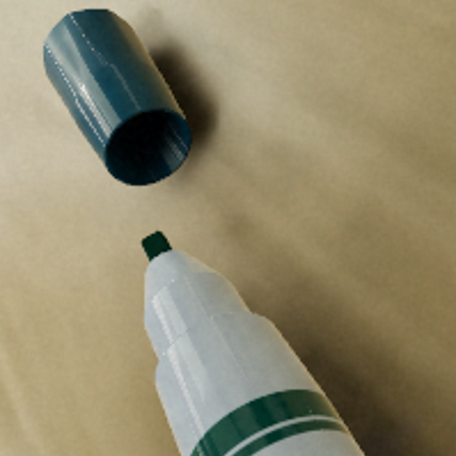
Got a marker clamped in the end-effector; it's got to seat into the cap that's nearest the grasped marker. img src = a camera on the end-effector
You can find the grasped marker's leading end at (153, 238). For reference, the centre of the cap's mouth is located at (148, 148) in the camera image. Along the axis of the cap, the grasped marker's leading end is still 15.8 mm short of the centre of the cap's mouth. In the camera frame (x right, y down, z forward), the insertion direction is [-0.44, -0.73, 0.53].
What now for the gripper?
Move the marker 5.9 mm to the right. Then guide it straight in.
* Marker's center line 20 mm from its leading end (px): (206, 338)
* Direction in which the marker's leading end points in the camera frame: [-0.43, -0.72, 0.54]
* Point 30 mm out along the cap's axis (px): (226, 275)
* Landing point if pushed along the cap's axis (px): (119, 176)
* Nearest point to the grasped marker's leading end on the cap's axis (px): (185, 208)
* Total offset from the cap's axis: 6.1 mm
